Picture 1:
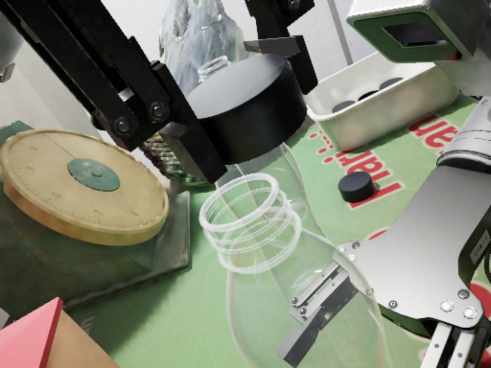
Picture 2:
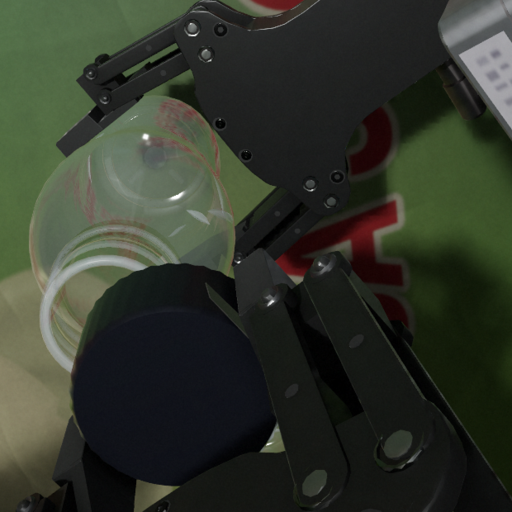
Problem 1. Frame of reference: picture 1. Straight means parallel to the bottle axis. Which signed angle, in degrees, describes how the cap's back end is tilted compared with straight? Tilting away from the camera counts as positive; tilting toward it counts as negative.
-5.4°
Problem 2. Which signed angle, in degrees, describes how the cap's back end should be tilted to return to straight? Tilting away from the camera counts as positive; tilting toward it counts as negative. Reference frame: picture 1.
+5.4°
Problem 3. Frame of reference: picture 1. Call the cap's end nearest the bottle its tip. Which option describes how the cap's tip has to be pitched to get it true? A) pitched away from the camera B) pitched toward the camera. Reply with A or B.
B
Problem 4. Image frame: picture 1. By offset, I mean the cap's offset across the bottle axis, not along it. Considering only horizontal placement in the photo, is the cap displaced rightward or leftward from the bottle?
It's displaced rightward.
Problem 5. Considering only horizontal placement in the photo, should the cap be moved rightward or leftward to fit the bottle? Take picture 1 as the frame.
It should be moved leftward.
